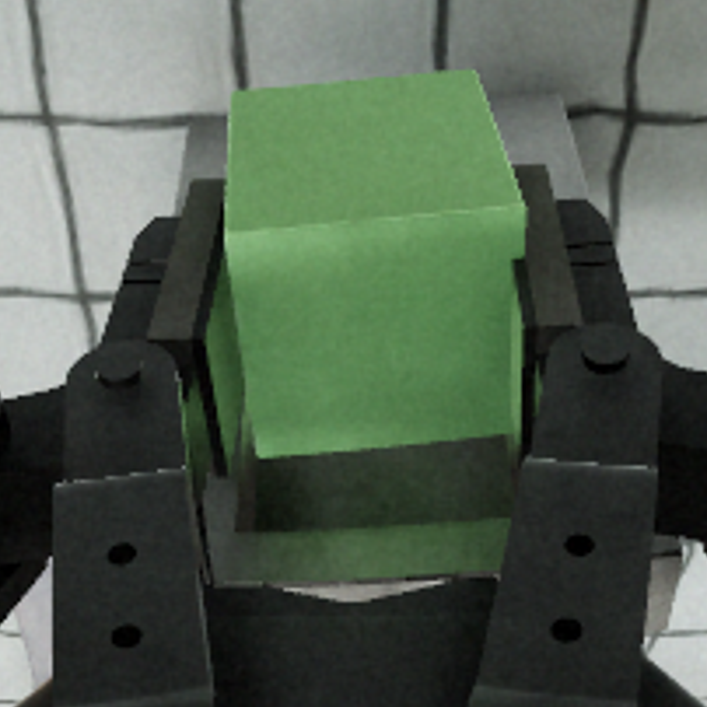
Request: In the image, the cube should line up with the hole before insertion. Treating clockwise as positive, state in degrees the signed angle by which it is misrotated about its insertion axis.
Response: -3°
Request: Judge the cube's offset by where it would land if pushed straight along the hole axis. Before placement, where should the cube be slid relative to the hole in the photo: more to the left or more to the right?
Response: It should be slid more to the left.
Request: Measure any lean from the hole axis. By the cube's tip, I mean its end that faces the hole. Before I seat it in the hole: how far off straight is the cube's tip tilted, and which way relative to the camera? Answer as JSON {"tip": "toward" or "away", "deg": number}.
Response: {"tip": "toward", "deg": 6}
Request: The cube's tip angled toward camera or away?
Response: toward
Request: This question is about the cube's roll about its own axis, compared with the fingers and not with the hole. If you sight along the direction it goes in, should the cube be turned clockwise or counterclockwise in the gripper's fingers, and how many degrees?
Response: Clockwise, 6 degrees
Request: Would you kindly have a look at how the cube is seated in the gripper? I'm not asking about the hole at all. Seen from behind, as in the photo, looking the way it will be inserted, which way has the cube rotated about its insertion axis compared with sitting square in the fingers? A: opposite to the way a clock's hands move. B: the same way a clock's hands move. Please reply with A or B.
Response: A
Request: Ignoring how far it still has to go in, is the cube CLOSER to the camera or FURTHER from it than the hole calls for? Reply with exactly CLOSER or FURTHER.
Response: FURTHER
